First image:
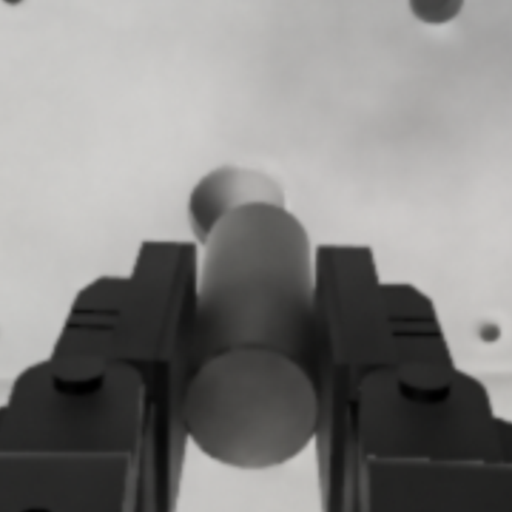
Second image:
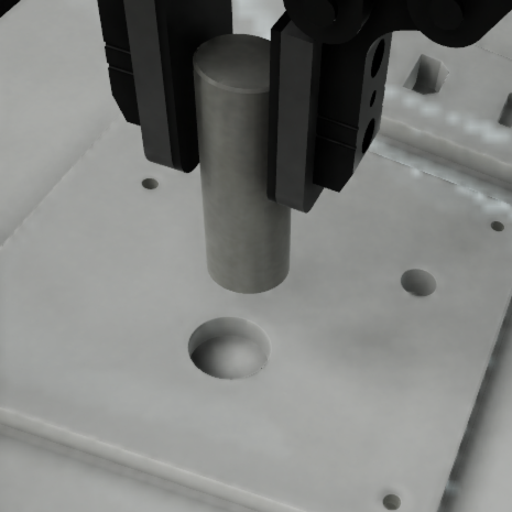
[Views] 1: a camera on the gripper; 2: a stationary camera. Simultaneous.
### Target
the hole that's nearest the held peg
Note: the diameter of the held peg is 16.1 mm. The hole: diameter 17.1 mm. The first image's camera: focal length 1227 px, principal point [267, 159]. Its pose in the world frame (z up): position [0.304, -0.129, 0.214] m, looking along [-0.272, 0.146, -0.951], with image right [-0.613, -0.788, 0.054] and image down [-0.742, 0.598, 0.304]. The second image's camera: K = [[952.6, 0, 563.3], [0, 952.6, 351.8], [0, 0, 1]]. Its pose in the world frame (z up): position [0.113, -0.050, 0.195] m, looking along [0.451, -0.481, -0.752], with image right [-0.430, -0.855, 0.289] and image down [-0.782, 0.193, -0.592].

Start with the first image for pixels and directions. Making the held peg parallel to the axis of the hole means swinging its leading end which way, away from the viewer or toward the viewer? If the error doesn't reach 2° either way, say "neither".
neither
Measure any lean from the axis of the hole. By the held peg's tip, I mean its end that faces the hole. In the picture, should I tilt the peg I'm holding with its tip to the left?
Yes
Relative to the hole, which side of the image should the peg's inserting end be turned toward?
Left
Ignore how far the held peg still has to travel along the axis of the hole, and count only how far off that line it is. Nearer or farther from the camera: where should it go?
farther
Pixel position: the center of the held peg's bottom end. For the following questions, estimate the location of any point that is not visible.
[257, 251]
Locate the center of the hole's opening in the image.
[238, 211]
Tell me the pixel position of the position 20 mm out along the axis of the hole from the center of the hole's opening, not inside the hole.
[242, 255]
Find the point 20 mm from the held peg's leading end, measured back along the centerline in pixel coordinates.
[255, 304]
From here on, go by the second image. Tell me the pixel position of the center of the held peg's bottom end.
[248, 266]
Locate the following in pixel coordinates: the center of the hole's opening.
[230, 346]
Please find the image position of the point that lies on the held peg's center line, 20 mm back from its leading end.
[247, 193]
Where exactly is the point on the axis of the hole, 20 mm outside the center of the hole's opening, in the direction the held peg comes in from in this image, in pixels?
[232, 289]
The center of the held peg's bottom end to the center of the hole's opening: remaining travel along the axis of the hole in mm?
25 mm
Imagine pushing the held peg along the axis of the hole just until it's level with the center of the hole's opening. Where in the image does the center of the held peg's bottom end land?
[244, 340]
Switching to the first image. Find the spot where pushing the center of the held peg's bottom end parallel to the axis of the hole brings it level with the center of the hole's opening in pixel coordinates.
[250, 196]
